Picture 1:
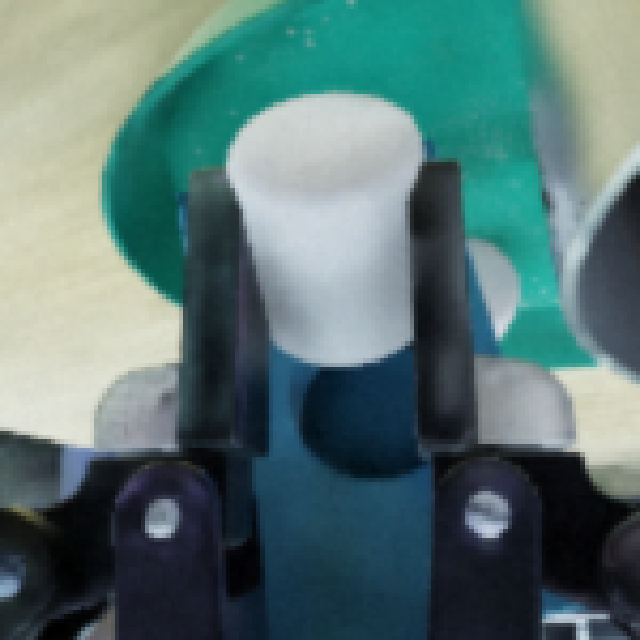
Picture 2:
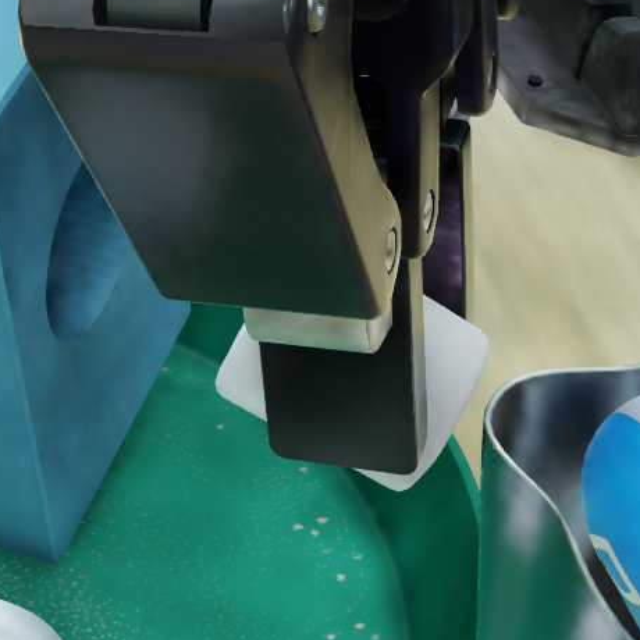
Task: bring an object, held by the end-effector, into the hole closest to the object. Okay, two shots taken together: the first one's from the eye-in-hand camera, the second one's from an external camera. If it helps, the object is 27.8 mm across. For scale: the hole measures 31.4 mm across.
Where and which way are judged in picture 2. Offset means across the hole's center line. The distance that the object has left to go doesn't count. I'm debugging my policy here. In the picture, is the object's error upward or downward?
Downward

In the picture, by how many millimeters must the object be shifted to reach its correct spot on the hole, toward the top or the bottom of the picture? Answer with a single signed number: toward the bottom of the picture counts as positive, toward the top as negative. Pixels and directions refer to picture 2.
-3.3 mm

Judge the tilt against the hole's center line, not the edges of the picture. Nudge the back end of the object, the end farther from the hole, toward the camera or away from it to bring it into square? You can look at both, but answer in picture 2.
Toward the camera

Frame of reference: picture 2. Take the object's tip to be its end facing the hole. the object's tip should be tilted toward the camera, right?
no

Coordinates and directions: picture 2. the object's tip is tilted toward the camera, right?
yes

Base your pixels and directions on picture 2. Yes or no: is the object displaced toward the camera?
No

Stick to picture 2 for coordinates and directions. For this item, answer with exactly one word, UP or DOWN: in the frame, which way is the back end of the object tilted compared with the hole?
DOWN

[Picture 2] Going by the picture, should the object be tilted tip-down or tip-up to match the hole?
tip-down
